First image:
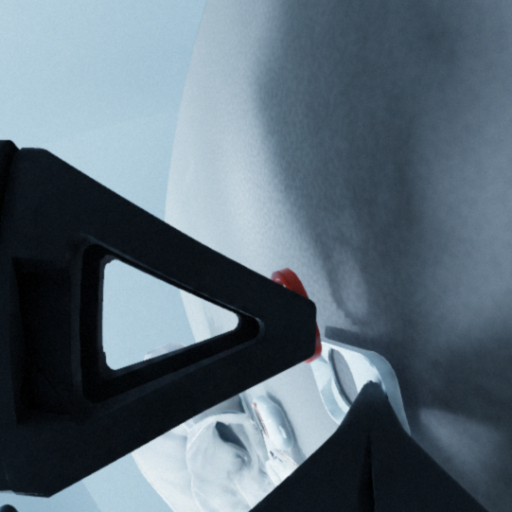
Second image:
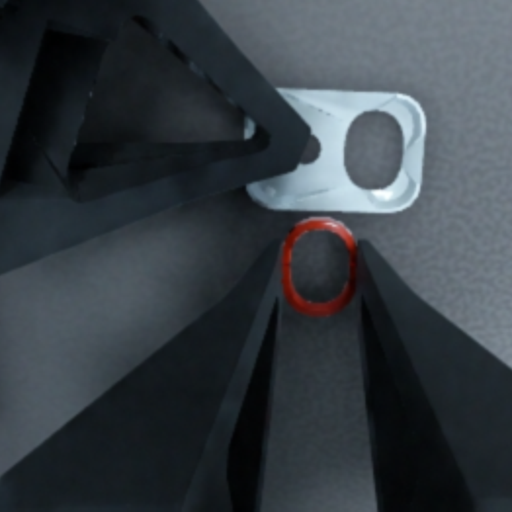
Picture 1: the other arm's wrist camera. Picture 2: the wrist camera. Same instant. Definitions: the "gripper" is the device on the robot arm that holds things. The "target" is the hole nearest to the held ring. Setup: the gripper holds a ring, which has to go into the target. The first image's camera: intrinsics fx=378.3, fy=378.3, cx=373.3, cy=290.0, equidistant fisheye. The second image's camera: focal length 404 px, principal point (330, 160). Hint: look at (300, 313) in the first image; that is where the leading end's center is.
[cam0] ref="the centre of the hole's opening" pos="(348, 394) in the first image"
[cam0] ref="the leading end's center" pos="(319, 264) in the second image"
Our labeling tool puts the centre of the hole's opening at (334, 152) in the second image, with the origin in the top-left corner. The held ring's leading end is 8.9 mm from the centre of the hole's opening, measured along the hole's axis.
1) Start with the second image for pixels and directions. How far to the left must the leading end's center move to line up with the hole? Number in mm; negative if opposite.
-8.4
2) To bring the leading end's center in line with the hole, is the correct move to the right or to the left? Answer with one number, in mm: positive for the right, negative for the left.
8.4
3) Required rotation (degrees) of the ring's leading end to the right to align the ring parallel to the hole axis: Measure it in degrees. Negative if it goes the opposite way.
0
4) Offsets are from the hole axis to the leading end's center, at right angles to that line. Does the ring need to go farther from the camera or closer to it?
Closer to the camera, by 30.6 mm.
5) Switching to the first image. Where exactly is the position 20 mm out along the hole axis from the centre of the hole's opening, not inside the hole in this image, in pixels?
(294, 419)
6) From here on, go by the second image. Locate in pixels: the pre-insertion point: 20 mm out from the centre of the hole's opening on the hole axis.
(338, 164)
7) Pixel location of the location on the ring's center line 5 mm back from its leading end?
(319, 271)
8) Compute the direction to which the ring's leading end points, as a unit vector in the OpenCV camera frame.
[-0.04, -0.15, 0.99]
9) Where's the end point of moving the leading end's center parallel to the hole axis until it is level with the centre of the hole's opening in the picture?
(318, 252)
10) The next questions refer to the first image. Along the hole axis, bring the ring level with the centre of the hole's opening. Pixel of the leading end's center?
(326, 304)
